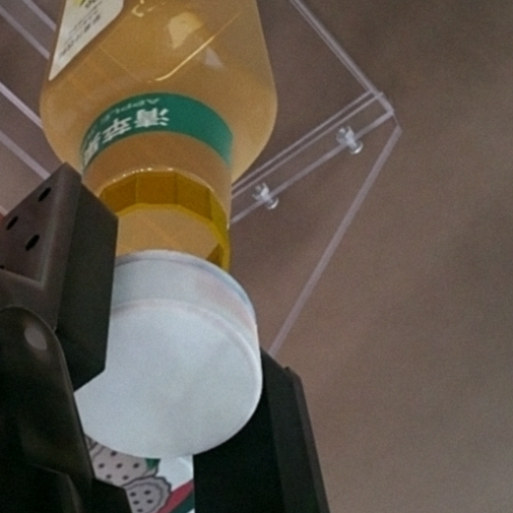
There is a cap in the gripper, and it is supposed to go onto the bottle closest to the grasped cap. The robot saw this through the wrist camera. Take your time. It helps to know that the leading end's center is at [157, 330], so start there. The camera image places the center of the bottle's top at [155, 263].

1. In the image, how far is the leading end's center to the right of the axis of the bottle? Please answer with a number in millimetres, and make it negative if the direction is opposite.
+0.5
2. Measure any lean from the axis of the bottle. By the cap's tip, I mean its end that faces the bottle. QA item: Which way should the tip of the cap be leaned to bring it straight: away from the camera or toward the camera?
The tip should be leaned 6° toward the camera.
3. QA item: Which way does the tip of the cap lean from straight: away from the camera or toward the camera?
The tip leans 6° away from the camera.
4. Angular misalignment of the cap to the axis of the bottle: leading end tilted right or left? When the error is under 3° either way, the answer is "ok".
ok
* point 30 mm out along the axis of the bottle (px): [154, 361]
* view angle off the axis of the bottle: 39°
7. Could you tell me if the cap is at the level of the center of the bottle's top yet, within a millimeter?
no
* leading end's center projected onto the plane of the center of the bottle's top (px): [157, 262]
